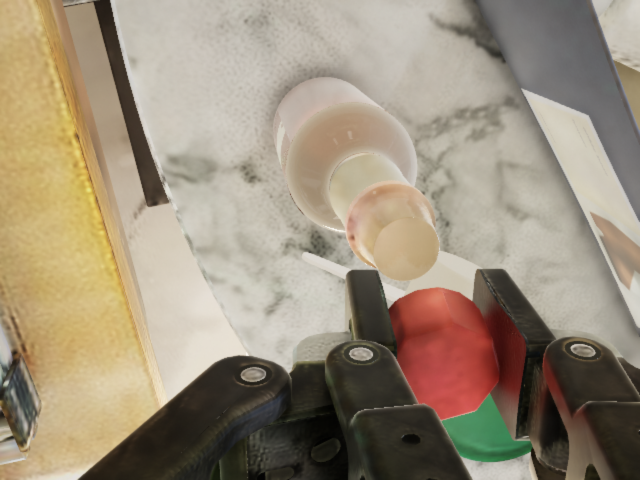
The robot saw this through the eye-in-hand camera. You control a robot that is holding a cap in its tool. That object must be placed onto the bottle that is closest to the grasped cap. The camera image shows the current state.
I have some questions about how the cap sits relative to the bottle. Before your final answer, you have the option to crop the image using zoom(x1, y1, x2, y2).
zoom(320, 200, 570, 450)
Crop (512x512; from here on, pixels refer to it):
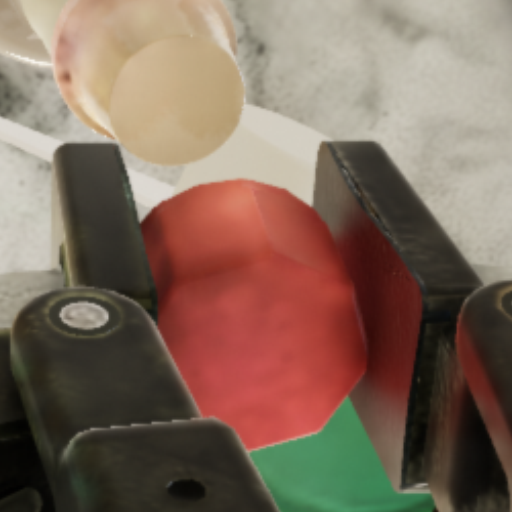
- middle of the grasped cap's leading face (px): (225, 276)
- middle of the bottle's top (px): (177, 102)
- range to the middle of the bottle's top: 19.4 cm
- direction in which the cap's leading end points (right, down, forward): [-0.04, -0.45, 0.89]
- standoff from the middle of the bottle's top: 35 mm
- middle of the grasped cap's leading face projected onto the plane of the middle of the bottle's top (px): (155, 155)
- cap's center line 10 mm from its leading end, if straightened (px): (250, 321)
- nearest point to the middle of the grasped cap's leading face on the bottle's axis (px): (252, 214)

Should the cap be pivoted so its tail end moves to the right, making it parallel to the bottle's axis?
yes

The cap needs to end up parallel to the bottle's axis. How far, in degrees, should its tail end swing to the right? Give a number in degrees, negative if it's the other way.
4.8

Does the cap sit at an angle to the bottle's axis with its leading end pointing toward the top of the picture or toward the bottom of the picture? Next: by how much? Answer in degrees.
up, 7.5°

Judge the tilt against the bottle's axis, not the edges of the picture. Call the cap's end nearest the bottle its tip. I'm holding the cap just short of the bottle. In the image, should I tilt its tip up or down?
Down

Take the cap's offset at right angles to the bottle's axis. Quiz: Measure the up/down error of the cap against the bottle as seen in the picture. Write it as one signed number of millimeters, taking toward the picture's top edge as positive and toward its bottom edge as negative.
-7 mm

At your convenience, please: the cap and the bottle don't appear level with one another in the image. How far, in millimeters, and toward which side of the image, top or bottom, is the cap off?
Toward the bottom, 7 mm

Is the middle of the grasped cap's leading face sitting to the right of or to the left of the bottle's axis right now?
left

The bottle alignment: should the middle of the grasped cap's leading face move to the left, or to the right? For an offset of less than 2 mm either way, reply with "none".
right
